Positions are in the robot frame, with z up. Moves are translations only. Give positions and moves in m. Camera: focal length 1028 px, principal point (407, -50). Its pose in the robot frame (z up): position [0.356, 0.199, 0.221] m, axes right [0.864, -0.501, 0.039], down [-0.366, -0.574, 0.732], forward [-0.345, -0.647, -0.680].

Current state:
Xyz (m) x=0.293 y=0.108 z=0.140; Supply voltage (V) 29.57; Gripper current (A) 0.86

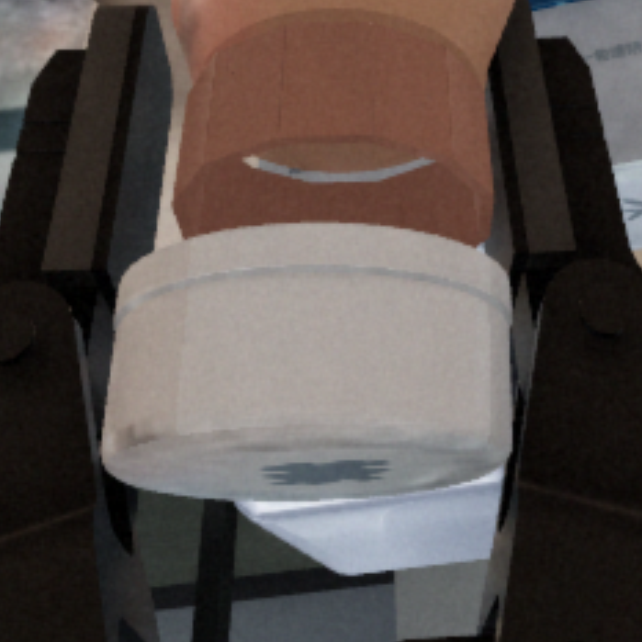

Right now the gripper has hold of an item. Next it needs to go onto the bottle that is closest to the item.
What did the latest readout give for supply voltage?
29.57 V
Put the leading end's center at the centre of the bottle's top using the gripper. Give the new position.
x=0.296 y=0.109 z=0.133
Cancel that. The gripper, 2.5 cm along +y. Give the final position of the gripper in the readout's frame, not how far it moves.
x=0.293 y=0.133 z=0.140
